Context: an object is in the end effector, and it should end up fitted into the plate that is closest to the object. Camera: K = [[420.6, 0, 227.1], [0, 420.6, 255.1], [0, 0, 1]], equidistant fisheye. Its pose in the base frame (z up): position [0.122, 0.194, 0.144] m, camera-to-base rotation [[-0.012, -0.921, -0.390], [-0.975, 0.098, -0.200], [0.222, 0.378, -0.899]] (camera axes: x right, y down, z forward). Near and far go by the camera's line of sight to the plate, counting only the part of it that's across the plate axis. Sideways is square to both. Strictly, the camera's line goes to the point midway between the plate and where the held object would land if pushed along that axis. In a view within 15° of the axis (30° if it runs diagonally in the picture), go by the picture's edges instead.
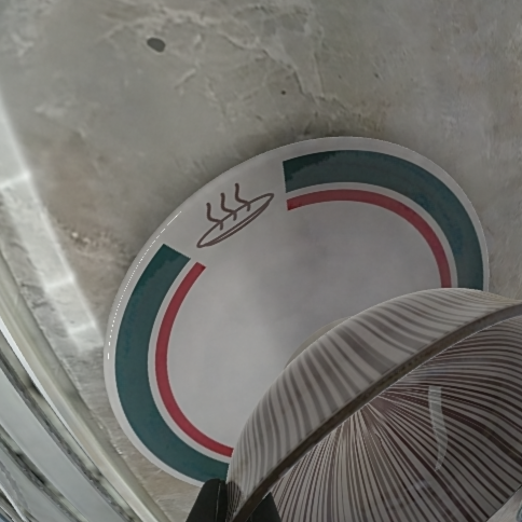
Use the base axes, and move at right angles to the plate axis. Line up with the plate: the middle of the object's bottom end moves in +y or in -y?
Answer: -y
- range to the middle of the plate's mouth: 17.6 cm
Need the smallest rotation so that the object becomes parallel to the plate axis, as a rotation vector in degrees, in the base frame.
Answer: [-1, -1, 0]
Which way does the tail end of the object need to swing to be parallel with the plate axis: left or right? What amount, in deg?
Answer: left, 1 degree
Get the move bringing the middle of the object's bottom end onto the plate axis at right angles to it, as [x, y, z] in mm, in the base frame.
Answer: [-12.4, -7.0, 0.0]
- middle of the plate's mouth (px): (329, 361)
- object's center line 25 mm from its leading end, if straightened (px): (375, 421)
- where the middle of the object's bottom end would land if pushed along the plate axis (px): (316, 339)
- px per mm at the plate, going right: 2.4
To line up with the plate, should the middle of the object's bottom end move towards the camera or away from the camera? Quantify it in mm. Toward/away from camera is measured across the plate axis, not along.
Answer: away, 14.1 mm
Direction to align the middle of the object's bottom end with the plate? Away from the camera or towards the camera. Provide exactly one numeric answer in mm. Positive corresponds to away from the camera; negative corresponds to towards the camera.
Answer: 14.1
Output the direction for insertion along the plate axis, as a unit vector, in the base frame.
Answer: [0.00, 0.00, -1.00]
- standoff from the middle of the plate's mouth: 22.7 mm
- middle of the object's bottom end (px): (341, 374)
